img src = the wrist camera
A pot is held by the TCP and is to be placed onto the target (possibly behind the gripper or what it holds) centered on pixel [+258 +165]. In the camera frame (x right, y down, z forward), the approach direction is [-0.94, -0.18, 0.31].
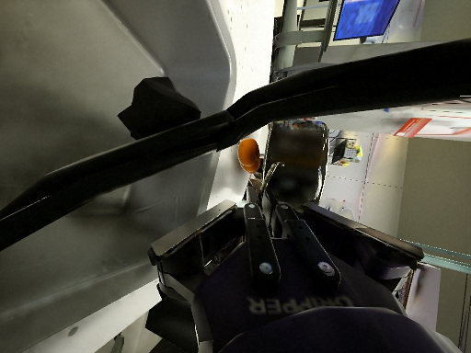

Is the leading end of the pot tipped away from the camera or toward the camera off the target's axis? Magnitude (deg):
1° away
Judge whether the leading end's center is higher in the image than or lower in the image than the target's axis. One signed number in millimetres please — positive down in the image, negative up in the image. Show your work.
Leading end at (271, 165), target at (258, 165)
Gap along the axis ≈ 17.4 mm
Pushed straight on, it lands at (258, 163)
Its miss has a component of 1.7 px up in the image
Scale that way ≈ 0.71 px/mm
Offset = 1.7 / 0.71 = 2.4 mm
So: -2.4
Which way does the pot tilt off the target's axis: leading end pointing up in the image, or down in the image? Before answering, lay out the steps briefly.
Leading end at (271, 165)
50 mm back along its center line: (310, 169)
If it were straight, that would be at (309, 171)
The difference has a component of 2.0 px up in the image
At about 0.78 px/mm, that's 2.0 / 0.78 = 2.6 mm
Its tail end leans asin(2.6 / 50) = 3° that way, so its leading end points down in the image
So: Down
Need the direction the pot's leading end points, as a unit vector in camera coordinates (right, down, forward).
[-0.94, -0.13, 0.32]
